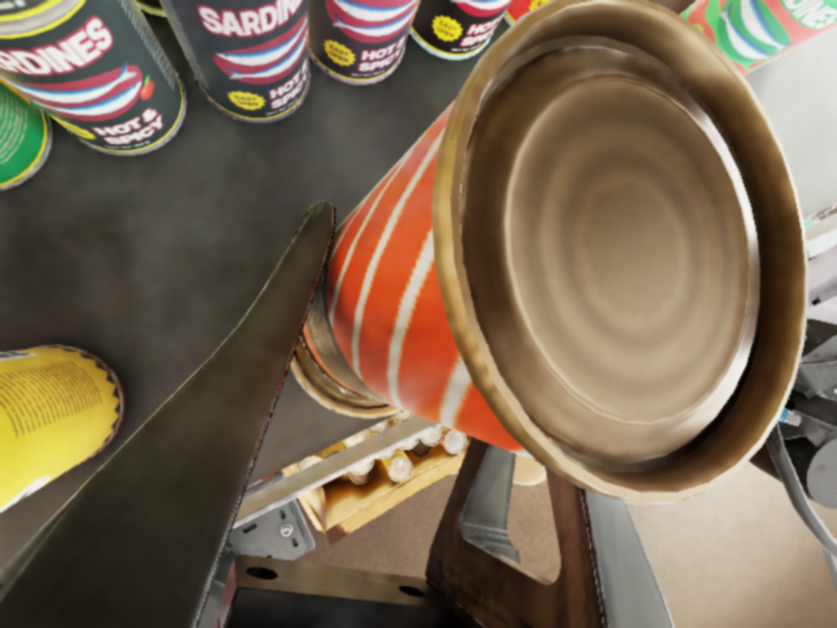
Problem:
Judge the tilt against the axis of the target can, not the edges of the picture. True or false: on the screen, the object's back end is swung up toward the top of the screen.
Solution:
True

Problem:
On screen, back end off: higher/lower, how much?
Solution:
Higher, 3°

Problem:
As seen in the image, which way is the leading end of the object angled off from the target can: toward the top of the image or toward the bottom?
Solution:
bottom

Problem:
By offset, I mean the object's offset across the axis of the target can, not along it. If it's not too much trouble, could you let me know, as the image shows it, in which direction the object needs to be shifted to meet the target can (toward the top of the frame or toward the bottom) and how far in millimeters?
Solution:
Toward the bottom of the frame, 7 mm

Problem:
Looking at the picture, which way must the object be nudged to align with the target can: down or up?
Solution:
Down

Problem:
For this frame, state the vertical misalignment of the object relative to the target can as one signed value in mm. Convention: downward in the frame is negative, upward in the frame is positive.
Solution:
+7 mm

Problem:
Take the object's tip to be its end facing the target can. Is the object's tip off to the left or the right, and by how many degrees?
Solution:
The left, 10°

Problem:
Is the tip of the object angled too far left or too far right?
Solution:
Too far left

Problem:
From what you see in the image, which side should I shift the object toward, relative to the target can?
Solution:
The left
